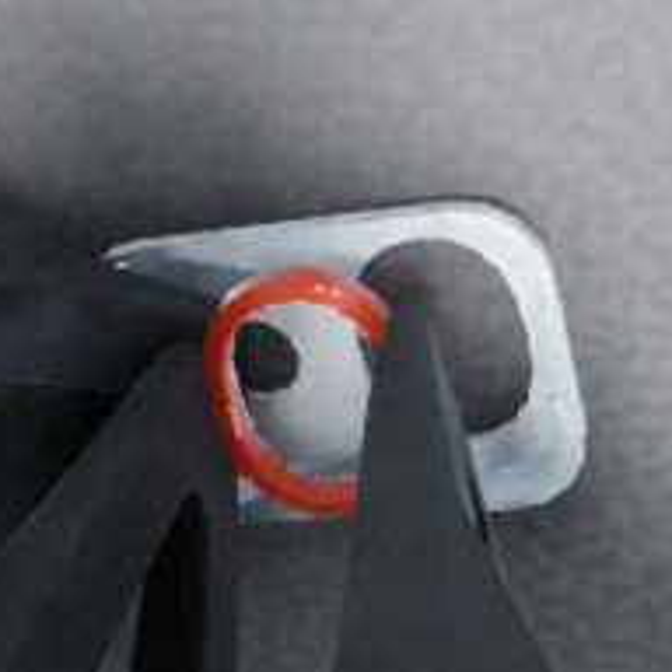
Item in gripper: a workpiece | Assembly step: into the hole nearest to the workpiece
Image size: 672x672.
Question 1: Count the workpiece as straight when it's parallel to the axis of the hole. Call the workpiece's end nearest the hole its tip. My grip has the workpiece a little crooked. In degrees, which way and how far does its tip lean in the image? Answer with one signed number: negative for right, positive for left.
3°

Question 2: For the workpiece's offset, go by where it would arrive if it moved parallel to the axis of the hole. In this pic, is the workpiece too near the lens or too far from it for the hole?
Too near
